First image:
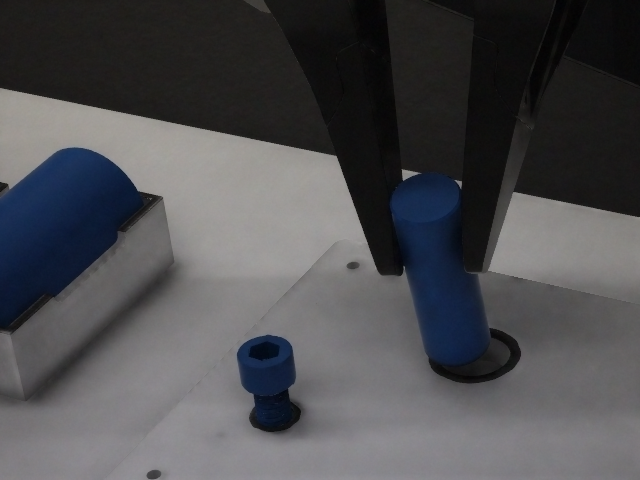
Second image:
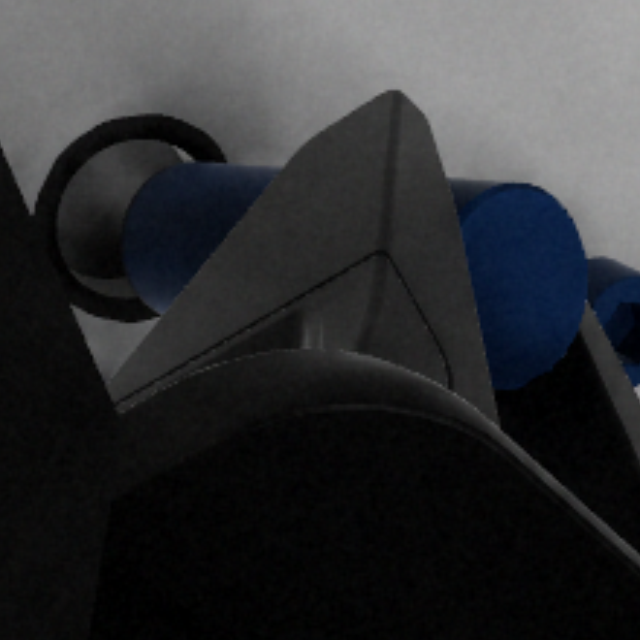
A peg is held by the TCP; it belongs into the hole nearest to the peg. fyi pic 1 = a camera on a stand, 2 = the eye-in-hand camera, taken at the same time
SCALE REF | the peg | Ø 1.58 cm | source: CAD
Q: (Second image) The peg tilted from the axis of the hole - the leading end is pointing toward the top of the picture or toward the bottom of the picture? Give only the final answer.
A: Down

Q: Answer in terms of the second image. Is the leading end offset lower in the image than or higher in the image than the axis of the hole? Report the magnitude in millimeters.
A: Lower, 1.2 mm

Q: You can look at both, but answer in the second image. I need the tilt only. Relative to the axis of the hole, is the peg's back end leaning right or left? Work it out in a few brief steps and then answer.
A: Leading end at x=187, y=239
30 mm back along its center line: x=366, y=264
If it were straight, that would be at x=304, y=330
The difference has a component of 67.5 px right
At about 10.85 px/mm, that's 67.5 / 10.85 = 6.2 mm
Its back end leans asin(6.2 / 30) = 12° that way, so its leading end points left
So: Right
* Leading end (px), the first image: x=457, y=341
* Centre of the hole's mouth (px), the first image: x=474, y=354
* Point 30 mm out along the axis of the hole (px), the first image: x=464, y=247
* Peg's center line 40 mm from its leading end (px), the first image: x=431, y=226
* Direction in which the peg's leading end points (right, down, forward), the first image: [0.19, 0.67, 0.72]
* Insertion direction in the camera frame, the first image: [0.11, 0.84, 0.53]
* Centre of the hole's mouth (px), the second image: x=137, y=220
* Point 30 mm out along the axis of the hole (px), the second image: x=242, y=306
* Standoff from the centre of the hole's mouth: 4.9 mm
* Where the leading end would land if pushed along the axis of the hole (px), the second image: x=172, y=227
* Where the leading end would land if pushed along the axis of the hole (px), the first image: x=458, y=358

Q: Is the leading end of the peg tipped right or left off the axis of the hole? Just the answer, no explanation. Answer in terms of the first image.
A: Right
